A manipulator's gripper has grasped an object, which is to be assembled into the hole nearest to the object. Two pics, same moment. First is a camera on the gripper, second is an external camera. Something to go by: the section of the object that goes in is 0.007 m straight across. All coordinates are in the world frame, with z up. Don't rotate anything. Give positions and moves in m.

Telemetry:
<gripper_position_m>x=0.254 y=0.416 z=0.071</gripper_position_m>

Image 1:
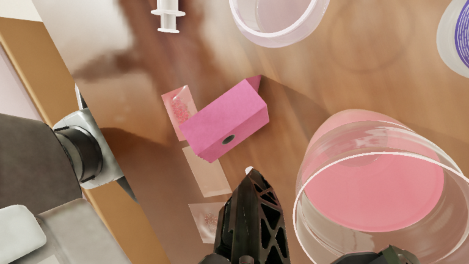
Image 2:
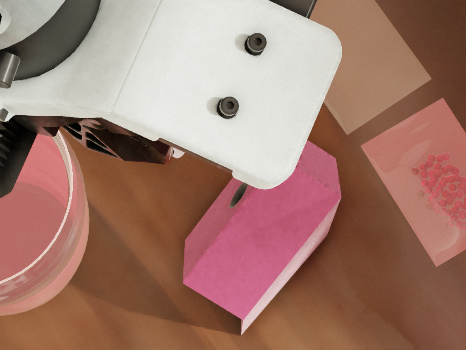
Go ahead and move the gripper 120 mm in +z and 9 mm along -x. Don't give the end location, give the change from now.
x=-0.009 y=0.000 z=0.120
